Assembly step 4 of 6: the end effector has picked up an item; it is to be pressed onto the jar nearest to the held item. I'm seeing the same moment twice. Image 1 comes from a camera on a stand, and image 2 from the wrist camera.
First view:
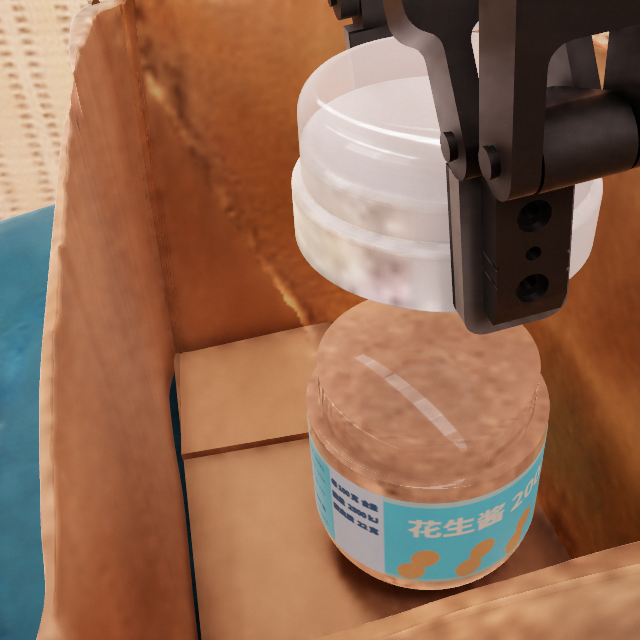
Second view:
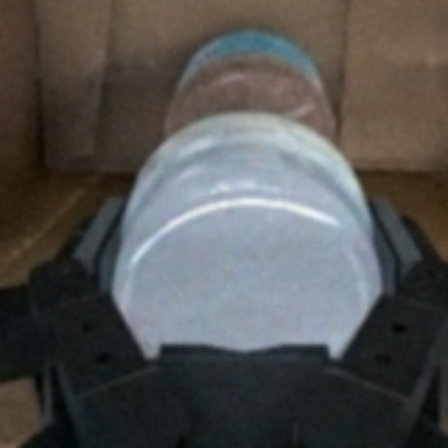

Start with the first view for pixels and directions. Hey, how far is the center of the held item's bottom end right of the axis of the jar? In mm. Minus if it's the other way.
2.6

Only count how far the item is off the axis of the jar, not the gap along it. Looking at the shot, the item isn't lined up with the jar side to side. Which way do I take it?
Left

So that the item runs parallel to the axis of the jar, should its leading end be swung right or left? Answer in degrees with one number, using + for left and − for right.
-1

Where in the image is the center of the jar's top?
(426, 355)

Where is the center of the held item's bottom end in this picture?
(440, 223)

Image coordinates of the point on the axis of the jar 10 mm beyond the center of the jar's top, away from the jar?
(427, 327)

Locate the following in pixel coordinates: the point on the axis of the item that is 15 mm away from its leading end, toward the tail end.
(444, 167)

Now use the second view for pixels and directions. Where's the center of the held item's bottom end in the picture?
(247, 223)

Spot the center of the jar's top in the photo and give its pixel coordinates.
(249, 154)

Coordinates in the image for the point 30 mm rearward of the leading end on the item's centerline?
(247, 292)

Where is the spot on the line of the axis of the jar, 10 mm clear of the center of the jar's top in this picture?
(249, 166)

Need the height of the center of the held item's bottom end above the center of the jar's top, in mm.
42.7 mm

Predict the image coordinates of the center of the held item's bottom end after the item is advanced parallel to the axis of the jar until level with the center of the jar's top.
(248, 160)

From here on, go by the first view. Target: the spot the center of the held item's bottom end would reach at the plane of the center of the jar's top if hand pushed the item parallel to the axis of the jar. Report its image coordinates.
(436, 355)
